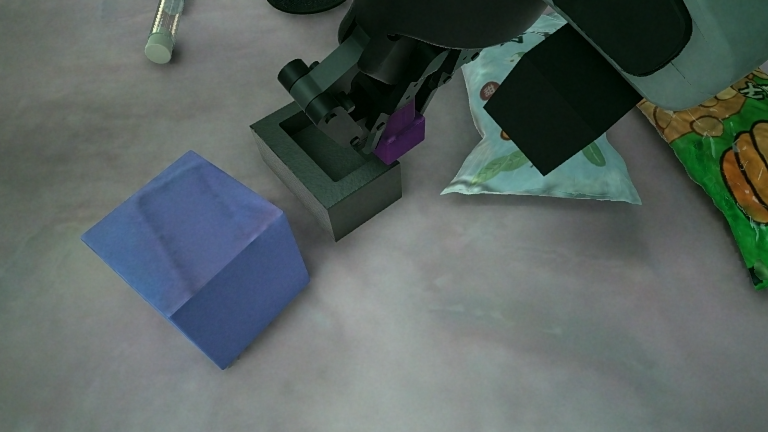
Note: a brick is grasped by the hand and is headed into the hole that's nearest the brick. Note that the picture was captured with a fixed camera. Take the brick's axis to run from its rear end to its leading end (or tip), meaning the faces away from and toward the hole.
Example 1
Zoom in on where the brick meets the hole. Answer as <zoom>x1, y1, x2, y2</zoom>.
<zoom>240, 0, 530, 290</zoom>
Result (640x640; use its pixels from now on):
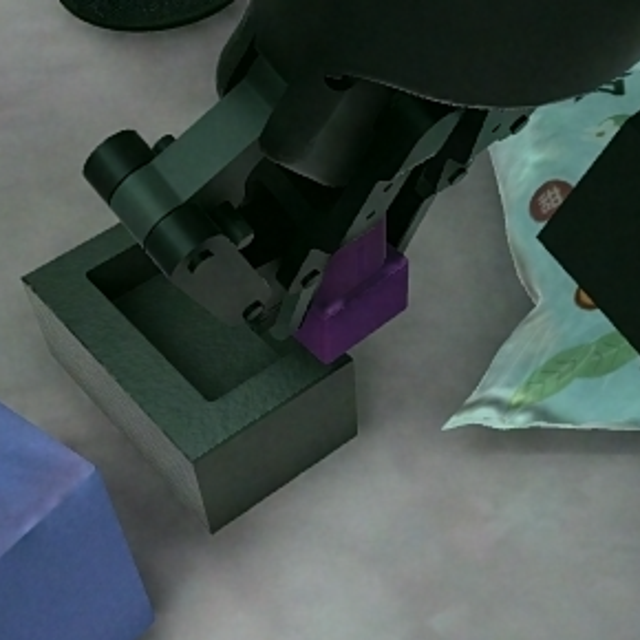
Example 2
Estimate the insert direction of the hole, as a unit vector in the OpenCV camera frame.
[0.06, 0.57, 0.82]
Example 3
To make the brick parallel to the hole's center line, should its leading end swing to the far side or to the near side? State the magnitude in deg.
3° to the near side
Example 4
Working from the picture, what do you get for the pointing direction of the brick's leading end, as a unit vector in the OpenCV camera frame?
[0.05, 0.52, 0.85]
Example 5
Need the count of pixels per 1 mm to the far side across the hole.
2.6
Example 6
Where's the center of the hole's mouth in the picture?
[189, 308]
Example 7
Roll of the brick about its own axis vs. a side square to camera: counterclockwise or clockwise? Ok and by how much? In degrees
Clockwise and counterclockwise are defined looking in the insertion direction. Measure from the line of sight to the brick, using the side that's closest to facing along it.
36° counterclockwise
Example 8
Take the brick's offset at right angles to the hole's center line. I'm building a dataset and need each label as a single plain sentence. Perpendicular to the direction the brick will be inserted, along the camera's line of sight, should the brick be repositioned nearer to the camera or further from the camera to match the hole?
It should be repositioned nearer to the camera.
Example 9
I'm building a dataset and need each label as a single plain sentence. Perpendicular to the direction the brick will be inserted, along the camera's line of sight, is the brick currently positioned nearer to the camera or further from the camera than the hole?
It is positioned further from the camera.
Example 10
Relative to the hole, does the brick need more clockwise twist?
Yes.
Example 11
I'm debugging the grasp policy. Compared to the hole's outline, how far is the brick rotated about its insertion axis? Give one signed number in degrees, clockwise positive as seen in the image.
-2°
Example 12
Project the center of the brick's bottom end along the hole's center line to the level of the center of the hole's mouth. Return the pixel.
[295, 286]
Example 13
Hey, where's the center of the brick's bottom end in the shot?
[293, 270]
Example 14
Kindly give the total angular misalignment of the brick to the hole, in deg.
3
